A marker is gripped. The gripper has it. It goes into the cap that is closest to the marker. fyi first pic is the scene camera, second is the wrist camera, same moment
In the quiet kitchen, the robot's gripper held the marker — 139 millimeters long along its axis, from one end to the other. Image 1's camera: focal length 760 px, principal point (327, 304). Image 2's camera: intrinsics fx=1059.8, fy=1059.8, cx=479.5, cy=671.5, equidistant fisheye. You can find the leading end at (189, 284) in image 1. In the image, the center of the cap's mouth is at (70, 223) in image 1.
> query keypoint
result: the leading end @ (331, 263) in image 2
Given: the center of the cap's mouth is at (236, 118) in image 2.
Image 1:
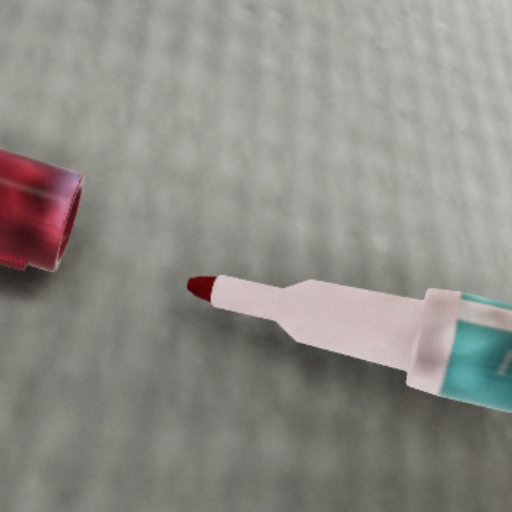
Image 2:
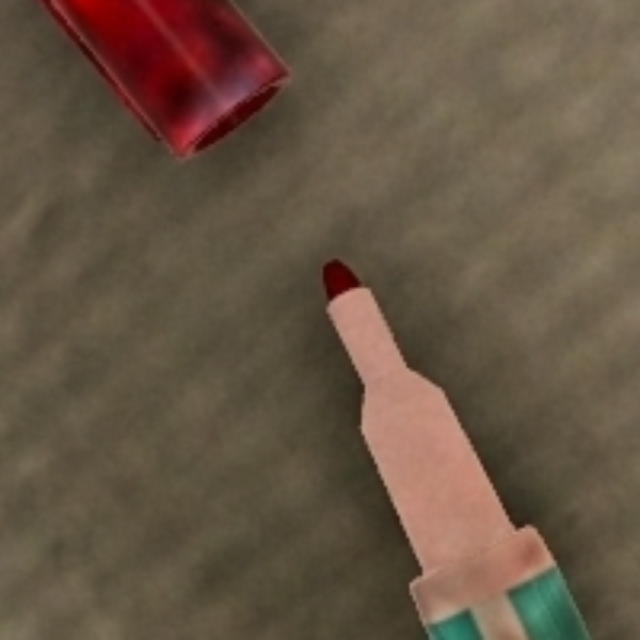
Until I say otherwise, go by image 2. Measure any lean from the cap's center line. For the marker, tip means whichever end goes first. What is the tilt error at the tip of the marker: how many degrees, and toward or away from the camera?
18° away from the camera

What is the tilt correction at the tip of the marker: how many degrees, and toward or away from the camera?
18° toward the camera

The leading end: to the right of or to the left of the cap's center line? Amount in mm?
left, 1.9 mm

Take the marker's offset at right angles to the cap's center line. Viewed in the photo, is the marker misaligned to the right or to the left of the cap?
Left

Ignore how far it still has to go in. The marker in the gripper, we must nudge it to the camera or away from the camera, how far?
To the camera, 3.2 mm.

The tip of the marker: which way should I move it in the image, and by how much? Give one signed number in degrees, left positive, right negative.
11°

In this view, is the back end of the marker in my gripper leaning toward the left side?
Yes
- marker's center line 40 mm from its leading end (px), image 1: (436, 340)
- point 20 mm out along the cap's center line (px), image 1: (197, 263)
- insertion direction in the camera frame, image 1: [-0.92, -0.28, -0.26]
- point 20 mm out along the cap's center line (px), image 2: (346, 255)
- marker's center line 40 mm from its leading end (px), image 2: (482, 578)
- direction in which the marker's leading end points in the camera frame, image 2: [-0.43, -0.90, -0.12]
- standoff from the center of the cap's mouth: 19.7 mm
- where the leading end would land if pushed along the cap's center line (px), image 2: (225, 131)
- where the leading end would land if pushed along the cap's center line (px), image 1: (63, 246)

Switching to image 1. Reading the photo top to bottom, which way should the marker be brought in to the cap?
Toward the top

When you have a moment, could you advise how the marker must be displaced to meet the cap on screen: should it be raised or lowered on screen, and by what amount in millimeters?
Raised, 3.6 mm
